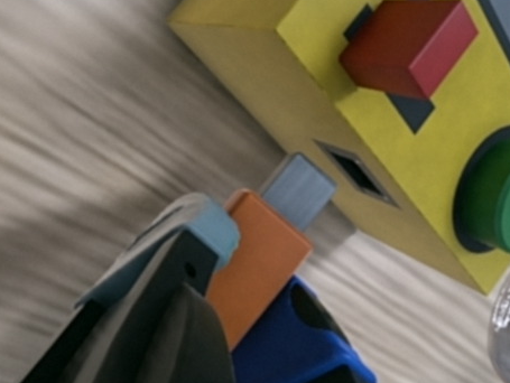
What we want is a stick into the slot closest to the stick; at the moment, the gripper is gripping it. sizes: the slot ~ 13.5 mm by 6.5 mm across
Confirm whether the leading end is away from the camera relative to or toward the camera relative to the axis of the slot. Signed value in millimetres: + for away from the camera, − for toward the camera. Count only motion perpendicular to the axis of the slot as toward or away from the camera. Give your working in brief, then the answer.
Leading end at [315, 167], slot at [356, 173]
Gap along the axis ≈ 7.0 mm
Pushed straight in, it lands at [333, 143]
Its miss has a component of 12.2 px toward the camera
Scale that way ≈ 1.16 px/mm
Offset = 12.2 / 1.16 = 10.5 mm
So: -10.5
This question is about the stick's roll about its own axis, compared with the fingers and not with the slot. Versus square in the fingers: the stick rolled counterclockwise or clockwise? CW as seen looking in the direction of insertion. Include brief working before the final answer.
Across its leading end, its midline runs from [295, 149] to [336, 185]
Square in the fingers, that would run from [298, 150] to [332, 184]
So it's rolled about 14° counterclockwise
So: Counterclockwise
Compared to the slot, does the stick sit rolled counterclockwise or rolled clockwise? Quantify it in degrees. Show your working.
Across its leading end, its midline runs from [295, 149] to [336, 185]
Matched to the slot, that would run from [301, 151] to [329, 182]
So it's rolled about 27° counterclockwise
So: 27° counterclockwise
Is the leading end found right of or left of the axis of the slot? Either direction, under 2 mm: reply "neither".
Left
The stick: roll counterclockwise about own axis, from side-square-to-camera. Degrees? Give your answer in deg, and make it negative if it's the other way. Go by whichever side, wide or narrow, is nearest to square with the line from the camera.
-17
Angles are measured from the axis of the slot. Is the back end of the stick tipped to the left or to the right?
left
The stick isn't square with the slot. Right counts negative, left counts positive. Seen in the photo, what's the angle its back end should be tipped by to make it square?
-2°
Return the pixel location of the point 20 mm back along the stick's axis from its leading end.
[260, 234]
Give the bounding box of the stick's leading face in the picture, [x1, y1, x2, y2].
[291, 149, 341, 185]
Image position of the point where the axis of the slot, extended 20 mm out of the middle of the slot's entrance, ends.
[307, 238]
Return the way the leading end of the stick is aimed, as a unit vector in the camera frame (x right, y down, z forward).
[0.65, -0.76, 0.09]
